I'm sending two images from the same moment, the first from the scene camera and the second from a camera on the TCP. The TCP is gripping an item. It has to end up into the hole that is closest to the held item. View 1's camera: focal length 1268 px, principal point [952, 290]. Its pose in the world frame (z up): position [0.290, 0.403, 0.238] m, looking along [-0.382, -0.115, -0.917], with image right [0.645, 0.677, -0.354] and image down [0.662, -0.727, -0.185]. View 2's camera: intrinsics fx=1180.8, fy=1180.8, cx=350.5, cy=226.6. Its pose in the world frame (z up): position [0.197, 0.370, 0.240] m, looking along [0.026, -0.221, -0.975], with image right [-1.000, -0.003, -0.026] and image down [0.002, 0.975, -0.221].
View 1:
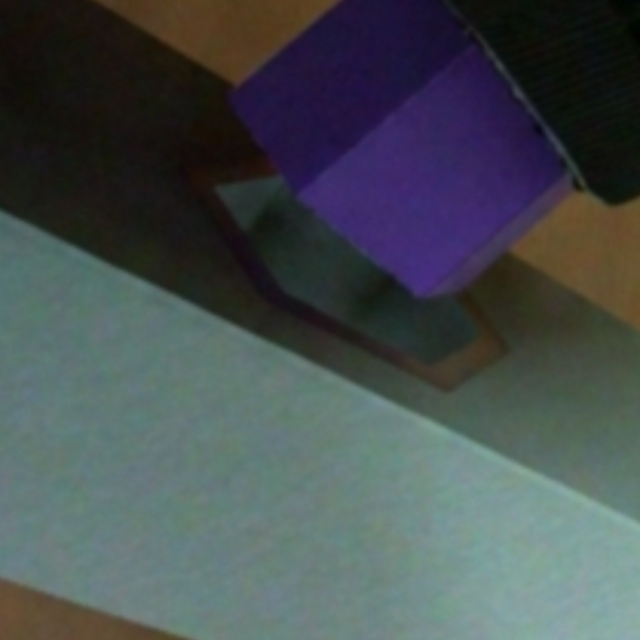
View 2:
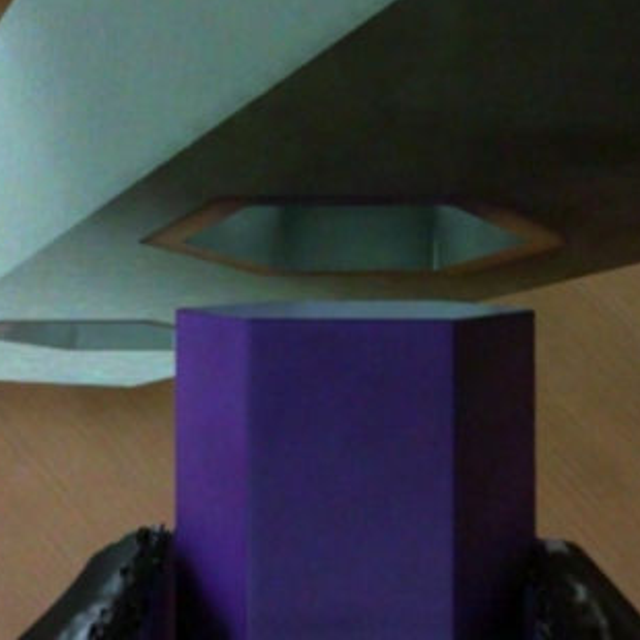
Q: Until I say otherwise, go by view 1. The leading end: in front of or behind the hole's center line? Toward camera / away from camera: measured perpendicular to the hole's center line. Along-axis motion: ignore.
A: In front

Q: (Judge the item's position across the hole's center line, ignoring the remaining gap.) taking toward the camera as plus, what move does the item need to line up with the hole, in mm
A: -4.4 mm

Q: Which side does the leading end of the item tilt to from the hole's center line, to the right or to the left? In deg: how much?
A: Left, 8.4 degrees

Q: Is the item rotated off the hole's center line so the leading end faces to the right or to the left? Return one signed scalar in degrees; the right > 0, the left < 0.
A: -8.4

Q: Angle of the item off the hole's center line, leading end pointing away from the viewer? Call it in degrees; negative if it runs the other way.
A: -8.6

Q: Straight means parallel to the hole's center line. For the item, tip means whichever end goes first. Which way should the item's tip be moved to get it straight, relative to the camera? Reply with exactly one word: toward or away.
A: away

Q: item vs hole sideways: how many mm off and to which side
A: 4.5 mm, left
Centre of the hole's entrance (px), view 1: [357, 266]
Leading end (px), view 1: [349, 201]
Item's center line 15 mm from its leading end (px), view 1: [467, 99]
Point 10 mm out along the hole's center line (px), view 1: [419, 194]
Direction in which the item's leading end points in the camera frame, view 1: [-0.74, 0.67, -0.08]
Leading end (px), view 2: [354, 308]
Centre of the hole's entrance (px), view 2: [354, 242]
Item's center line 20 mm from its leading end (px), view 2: [354, 560]
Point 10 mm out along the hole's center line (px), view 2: [354, 358]
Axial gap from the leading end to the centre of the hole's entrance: 6.7 mm
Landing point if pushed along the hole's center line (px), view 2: [354, 225]
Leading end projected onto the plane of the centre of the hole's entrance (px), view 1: [306, 251]
